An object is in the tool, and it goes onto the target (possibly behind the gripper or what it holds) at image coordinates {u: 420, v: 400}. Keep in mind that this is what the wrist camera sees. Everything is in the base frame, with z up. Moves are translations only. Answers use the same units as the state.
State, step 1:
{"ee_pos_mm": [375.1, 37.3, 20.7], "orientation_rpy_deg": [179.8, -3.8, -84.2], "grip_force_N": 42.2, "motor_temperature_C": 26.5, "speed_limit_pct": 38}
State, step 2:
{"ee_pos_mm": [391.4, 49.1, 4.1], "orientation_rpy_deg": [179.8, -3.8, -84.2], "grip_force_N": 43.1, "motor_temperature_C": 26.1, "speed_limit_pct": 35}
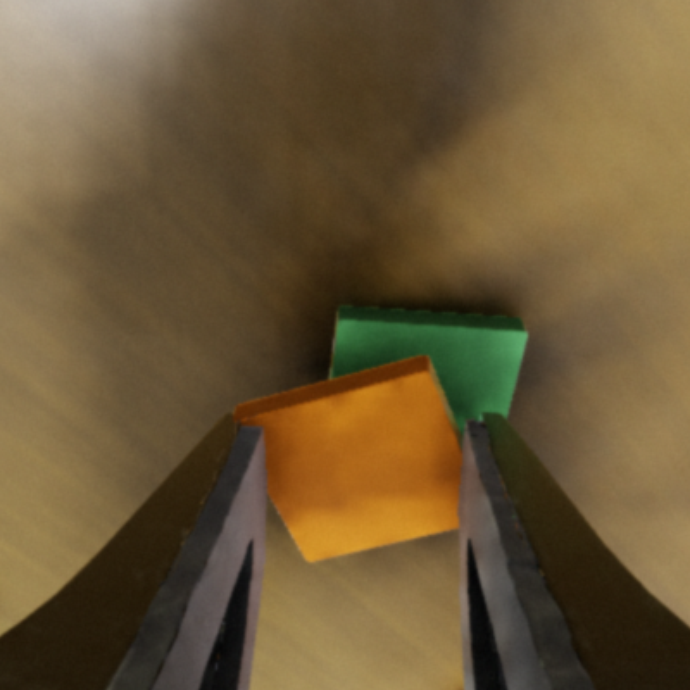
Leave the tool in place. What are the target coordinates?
[391.4, 49.1, 4.1]
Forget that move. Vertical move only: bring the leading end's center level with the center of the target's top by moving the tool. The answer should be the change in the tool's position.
[0.0, 0.0, -8.1]
